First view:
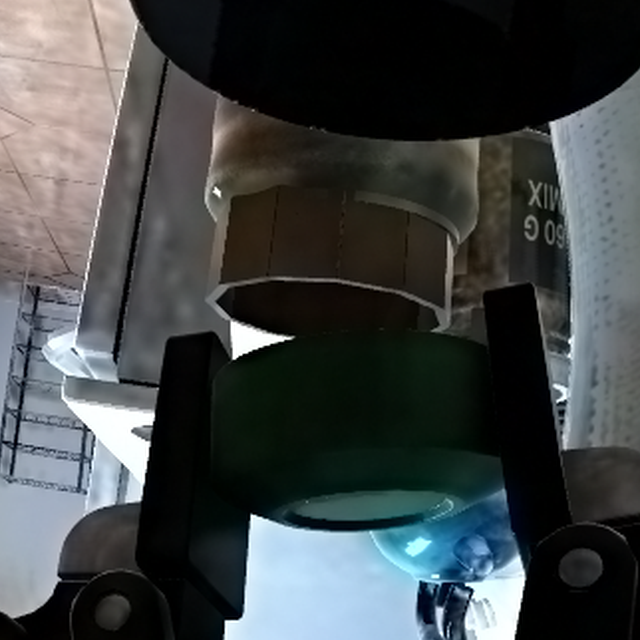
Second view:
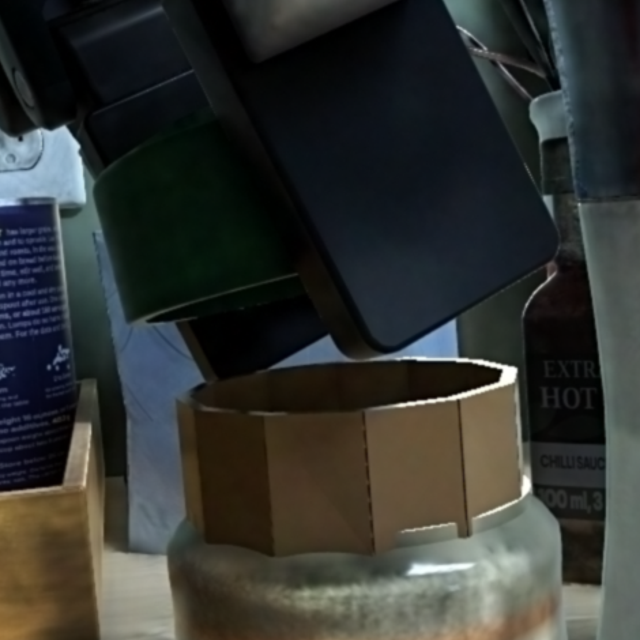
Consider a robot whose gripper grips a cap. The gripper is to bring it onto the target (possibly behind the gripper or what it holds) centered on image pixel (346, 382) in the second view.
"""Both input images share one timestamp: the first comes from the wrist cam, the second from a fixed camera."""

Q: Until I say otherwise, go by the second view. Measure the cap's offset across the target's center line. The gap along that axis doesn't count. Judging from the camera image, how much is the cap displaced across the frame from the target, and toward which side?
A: 2.6 mm toward the left
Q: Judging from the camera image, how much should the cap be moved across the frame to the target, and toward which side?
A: 2.6 mm toward the right
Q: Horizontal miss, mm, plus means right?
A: -2.6 mm
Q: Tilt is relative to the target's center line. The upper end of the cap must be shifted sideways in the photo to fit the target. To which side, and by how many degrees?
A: Right, 9°
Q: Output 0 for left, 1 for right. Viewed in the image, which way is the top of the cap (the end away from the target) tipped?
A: 0
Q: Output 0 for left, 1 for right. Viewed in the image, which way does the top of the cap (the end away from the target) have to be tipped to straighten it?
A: 1
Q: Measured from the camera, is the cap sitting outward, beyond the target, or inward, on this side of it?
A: Outward
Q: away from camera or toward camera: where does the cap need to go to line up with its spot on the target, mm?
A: toward camera, 5.1 mm
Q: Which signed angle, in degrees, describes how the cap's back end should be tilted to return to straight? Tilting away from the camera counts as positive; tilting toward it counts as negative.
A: -7°
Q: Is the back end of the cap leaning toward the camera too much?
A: No
